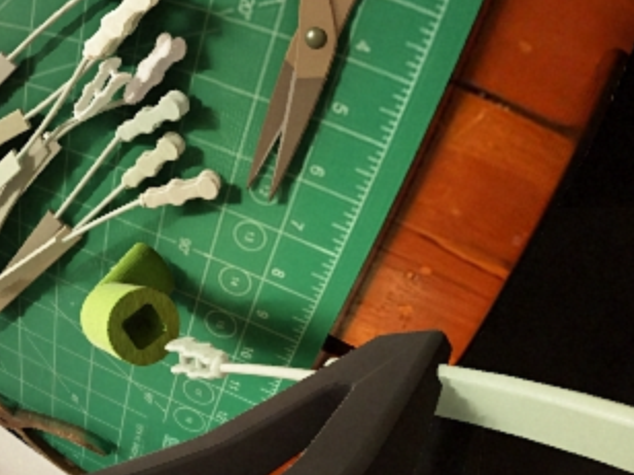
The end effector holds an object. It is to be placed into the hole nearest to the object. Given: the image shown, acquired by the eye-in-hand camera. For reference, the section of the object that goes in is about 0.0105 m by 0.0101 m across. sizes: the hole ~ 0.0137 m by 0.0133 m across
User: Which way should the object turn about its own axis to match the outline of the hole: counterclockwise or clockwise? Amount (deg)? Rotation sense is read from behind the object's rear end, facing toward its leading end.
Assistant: 22° counterclockwise

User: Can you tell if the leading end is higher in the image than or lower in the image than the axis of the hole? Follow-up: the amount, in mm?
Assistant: 4.5 mm lower

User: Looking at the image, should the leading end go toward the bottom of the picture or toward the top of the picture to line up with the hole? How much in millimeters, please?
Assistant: 4.5 mm up

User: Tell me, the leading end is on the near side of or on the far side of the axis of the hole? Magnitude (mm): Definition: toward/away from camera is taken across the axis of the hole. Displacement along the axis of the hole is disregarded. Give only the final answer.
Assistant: 4.4 mm to the far side

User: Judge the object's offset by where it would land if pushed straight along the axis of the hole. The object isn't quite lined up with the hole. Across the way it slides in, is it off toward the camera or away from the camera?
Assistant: away

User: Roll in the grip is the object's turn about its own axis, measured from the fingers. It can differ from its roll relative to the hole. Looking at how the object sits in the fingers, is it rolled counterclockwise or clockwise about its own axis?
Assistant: Clockwise

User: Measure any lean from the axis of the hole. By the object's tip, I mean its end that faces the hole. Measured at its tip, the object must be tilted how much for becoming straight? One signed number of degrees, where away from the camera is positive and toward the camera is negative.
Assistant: -2°

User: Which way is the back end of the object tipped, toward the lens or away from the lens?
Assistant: Toward the lens
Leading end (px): [178, 353]
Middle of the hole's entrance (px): [144, 327]
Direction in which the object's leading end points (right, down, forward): [-0.45, -0.12, 0.89]
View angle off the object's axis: 24°
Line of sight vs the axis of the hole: 22°
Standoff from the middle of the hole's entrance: 25.0 mm
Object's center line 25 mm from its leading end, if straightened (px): [215, 367]
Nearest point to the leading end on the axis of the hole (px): [172, 336]
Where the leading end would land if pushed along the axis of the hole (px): [150, 342]
